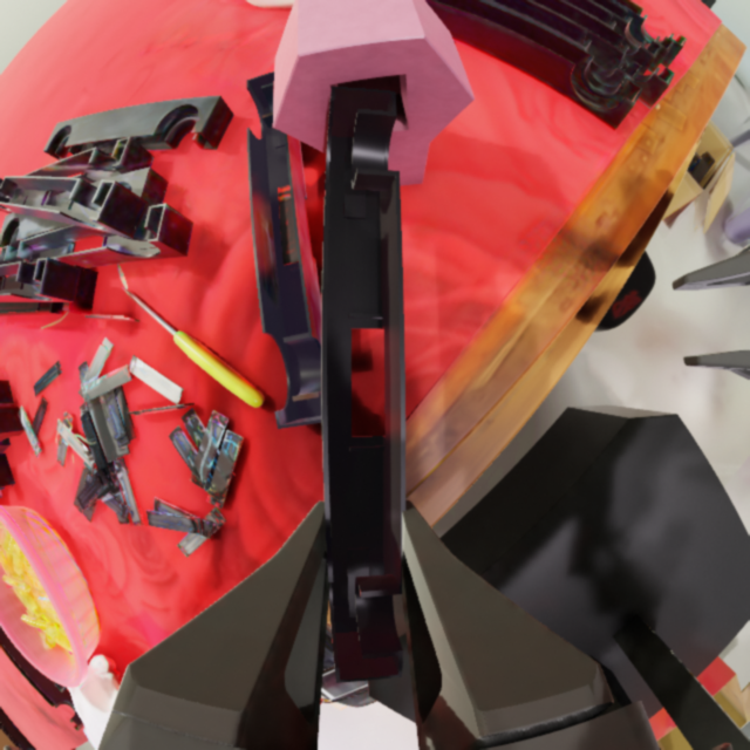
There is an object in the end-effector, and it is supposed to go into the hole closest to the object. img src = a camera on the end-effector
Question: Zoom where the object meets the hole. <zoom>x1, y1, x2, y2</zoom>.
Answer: <zoom>180, 0, 630, 450</zoom>
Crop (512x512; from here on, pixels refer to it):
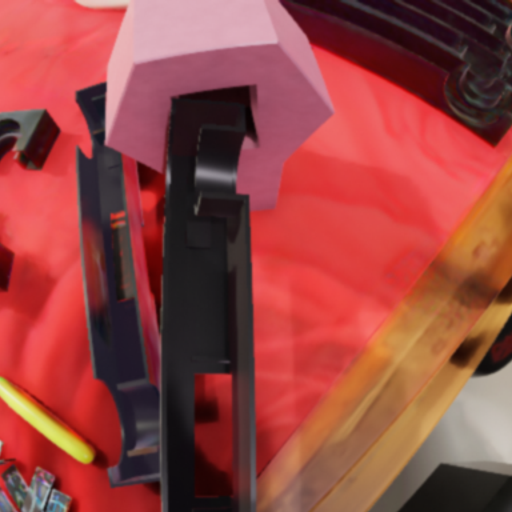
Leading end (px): [202, 130]
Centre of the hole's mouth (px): [219, 123]
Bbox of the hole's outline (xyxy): [169, 84, 259, 157]
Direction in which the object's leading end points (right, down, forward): [-0.01, -1.00, 0.03]
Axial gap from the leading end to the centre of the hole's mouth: 2.7 mm
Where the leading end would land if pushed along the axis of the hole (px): [202, 124]

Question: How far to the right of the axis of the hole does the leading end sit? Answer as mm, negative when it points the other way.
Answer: -5.4

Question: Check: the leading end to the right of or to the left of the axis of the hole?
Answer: Left

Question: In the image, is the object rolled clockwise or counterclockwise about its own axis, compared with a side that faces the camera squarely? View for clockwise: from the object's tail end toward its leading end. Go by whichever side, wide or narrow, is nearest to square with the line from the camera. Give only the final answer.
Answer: Clockwise

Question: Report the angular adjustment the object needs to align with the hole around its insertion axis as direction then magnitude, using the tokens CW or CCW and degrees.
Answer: CCW 14.5

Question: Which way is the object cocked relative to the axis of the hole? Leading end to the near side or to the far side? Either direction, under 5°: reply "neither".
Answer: neither

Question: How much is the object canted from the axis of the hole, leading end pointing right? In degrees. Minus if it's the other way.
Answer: 5.6

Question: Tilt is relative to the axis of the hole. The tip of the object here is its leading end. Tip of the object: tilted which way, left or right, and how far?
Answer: 5.6° to the right
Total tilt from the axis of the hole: 5.7°
